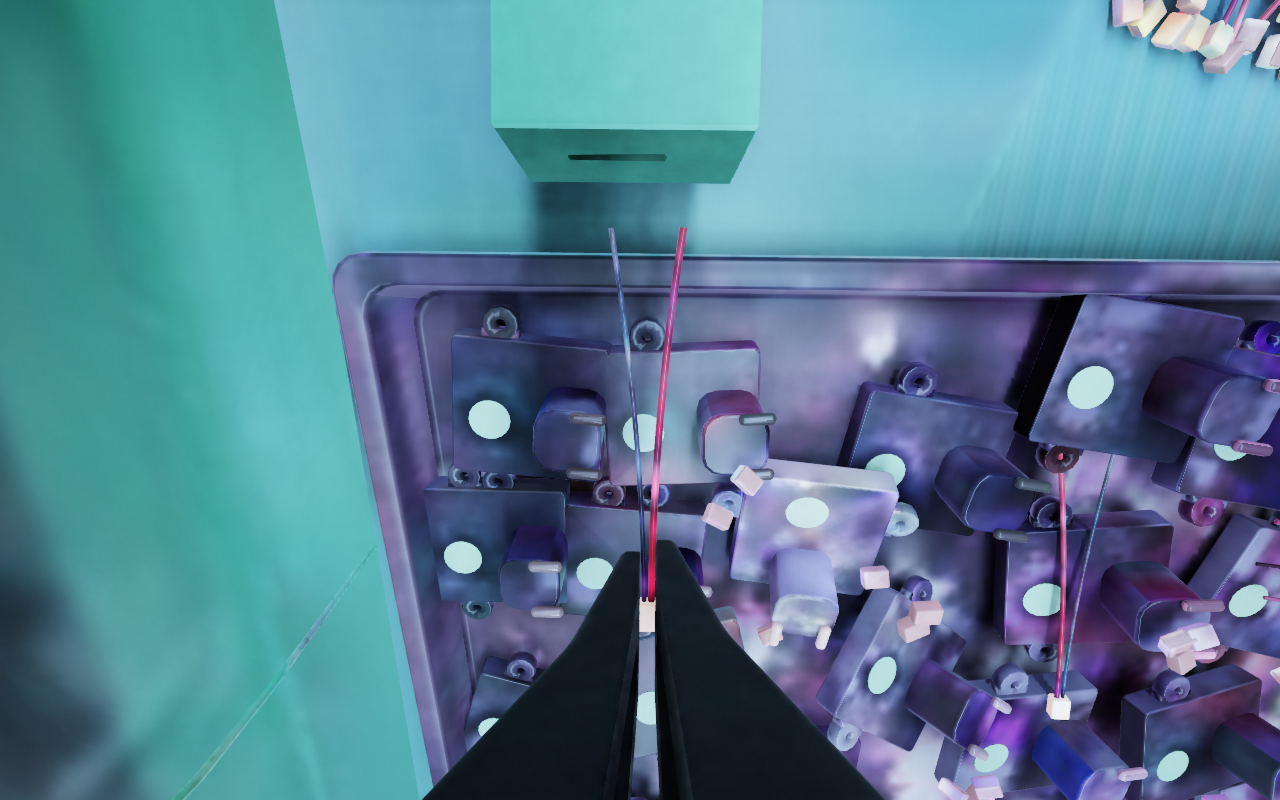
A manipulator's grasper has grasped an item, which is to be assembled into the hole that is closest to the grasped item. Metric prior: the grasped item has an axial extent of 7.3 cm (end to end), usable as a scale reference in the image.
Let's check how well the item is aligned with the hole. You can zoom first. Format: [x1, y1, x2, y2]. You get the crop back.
[420, 120, 820, 520]
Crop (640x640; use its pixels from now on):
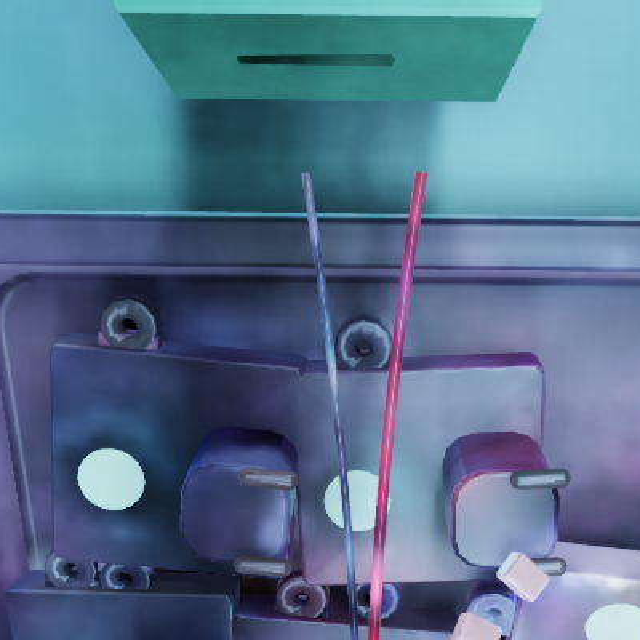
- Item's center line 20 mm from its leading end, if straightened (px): [361, 372]
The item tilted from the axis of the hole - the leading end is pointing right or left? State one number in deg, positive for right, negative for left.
-1
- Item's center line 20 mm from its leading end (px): [362, 369]
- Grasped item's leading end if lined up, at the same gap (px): [314, 159]
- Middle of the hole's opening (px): [315, 59]
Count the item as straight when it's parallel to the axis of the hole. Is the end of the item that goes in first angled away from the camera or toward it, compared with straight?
toward
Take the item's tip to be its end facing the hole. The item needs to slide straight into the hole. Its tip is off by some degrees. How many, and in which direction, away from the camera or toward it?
10 degrees, toward the camera.
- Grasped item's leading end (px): [364, 171]
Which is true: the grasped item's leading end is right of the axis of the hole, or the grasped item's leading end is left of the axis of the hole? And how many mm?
4.8 mm right
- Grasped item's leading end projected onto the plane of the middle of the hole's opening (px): [365, 76]
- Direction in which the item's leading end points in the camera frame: [0.00, -0.97, -0.25]
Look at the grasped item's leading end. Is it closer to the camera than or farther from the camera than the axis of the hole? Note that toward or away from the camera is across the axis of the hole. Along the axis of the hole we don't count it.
Farther
